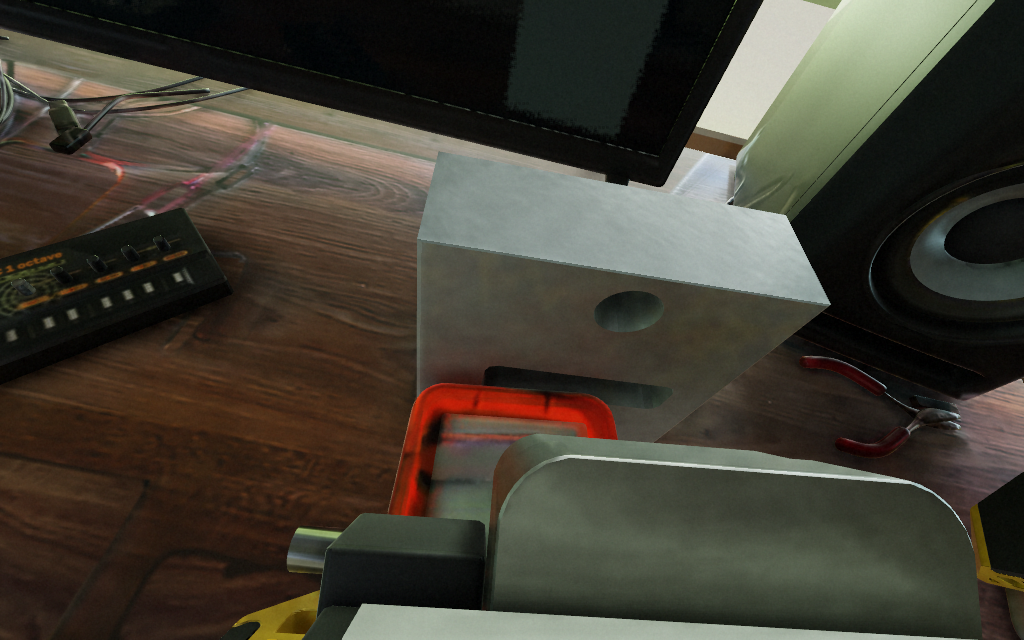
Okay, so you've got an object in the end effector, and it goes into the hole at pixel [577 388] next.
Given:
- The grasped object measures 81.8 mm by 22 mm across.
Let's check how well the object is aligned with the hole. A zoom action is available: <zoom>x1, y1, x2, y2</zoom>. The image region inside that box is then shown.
<zoom>140, 50, 730, 640</zoom>
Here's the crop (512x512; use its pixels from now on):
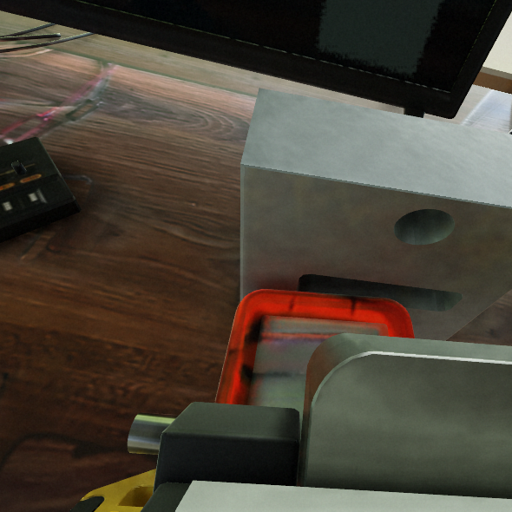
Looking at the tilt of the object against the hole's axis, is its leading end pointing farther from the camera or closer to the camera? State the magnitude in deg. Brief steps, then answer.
Leading end at (324, 302)
20 mm back along its center line: (323, 338)
If it were straight, that would be at (322, 341)
The difference has a component of 3.0 px closer to the camera
At about 0.79 px/mm, that's 3.0 / 0.79 = 3.8 mm
Its back end leans asin(3.8 / 20) = 11° that way, so its leading end points farther from the camera
Answer: Farther, 11°
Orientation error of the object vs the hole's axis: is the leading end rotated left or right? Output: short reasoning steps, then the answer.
Leading end at (324, 302)
20 mm back along its center line: (323, 338)
If it were straight, that would be at (322, 341)
The difference has a component of 1.3 px right
At about 2.15 px/mm, that's 1.3 / 2.15 = 0.6 mm
Its back end leans asin(0.6 / 20) = 2° that way, so its leading end points left
Answer: Left
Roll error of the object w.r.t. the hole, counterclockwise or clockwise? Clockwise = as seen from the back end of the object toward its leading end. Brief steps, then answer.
Across its leading end, its midline runs from (256, 297) to (391, 307)
Matched to the hole, that would run from (256, 293) to (389, 311)
So it's rolled about 6° counterclockwise
Answer: Counterclockwise
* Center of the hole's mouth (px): (379, 294)
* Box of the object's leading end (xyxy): [255, 285, 395, 318]
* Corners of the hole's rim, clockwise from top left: (300, 272), (467, 293), (446, 312), (294, 294)
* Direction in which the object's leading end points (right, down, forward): [0.02, -0.68, 0.73]
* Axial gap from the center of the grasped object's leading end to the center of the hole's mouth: 5.0 mm
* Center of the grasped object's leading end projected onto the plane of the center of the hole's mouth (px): (324, 293)
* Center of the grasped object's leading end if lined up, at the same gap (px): (379, 303)
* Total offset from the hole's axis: 27.4 mm
